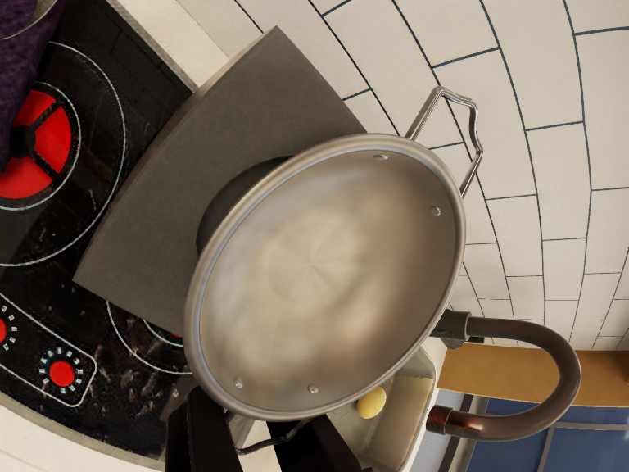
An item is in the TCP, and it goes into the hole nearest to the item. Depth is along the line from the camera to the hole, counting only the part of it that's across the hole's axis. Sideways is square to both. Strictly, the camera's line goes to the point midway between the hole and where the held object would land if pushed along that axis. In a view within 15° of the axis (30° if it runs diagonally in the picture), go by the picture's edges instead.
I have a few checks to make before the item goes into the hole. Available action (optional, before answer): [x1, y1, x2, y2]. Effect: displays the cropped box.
[100, 0, 450, 350]
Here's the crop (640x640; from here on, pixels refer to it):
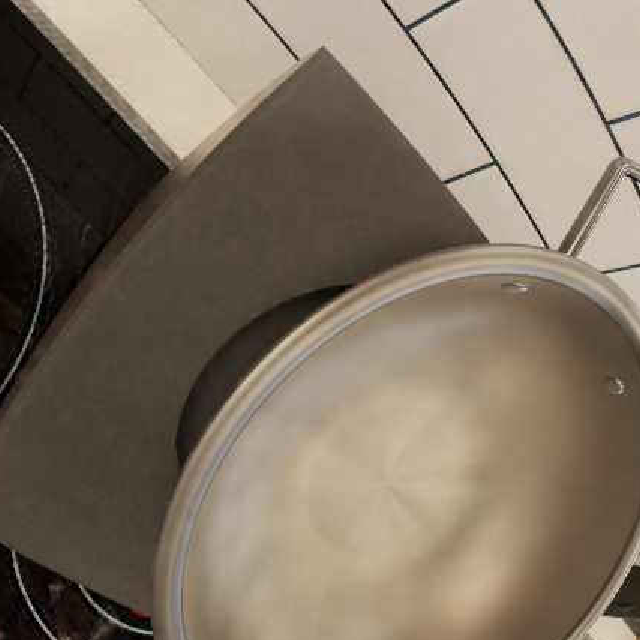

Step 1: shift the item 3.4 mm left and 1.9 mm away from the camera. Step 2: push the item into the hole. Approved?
Not yet. Swing the item's rear end 11° left and 3° away from the camera, pivoting on its leading end. Then make that move, and push it straight in.
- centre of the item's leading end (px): (384,481)
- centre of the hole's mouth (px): (350,451)
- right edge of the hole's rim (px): (499,372)
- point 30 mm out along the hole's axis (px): (395,539)
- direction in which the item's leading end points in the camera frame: [-0.48, -0.38, 0.80]
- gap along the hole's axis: 16.4 mm
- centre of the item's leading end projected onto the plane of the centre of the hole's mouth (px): (360,438)
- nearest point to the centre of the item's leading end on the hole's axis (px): (373,495)
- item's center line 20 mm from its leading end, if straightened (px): (422,548)
